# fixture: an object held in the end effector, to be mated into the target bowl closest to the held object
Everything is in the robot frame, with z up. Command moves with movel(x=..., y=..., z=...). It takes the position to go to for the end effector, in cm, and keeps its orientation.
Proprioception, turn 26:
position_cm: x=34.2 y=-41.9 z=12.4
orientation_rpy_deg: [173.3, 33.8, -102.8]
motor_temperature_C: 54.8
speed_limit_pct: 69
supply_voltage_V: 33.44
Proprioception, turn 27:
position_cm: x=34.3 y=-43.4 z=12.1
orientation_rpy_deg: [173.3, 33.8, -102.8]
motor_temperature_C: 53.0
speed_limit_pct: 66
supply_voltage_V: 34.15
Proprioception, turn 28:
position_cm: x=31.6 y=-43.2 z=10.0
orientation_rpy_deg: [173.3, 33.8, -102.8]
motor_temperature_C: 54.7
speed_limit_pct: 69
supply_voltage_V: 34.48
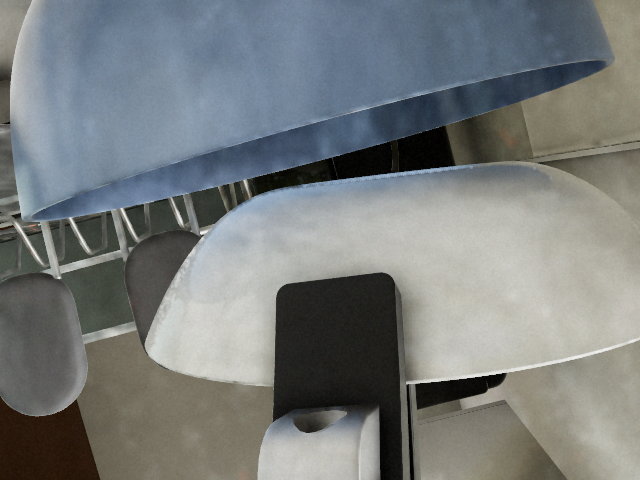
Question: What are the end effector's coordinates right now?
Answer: x=31.6 y=-43.2 z=10.0
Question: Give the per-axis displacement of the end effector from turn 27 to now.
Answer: x=-2.7 y=0.2 z=-2.1
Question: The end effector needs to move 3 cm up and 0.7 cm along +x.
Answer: movel(x=32.3, y=-43.2, z=13.0)
